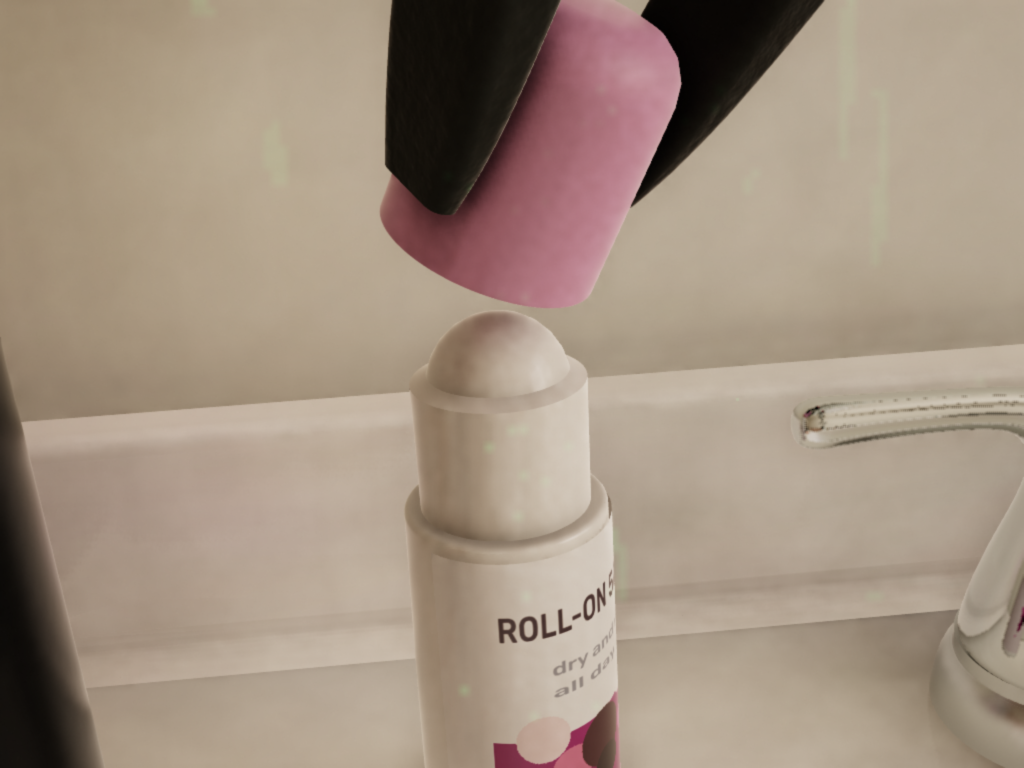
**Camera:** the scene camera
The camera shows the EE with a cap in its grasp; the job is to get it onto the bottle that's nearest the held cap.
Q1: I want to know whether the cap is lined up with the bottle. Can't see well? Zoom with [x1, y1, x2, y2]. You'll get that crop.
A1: [290, 0, 690, 400]
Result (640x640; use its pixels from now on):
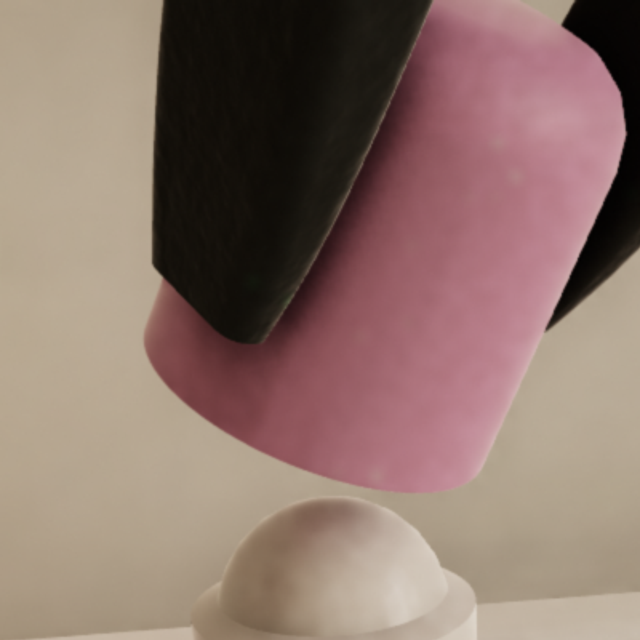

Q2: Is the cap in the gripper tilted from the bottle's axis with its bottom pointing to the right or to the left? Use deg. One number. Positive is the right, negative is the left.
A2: -24

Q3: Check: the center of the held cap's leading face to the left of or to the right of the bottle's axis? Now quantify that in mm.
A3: 0 mm

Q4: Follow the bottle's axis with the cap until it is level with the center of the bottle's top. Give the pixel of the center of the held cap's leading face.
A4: (322, 504)

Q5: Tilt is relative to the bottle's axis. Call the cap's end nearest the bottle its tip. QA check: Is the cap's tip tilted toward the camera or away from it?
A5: The tip is tilted 10° away from the camera.

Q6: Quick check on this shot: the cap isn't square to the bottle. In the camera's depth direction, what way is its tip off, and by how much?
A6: Away from the camera, 10°

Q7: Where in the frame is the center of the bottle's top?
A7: (326, 503)

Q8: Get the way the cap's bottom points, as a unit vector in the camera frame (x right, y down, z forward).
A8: [-0.36, 0.80, 0.48]

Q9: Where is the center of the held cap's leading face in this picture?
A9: (316, 394)

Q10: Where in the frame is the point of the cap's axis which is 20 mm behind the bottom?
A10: (388, 215)

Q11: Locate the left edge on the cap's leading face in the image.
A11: (142, 336)
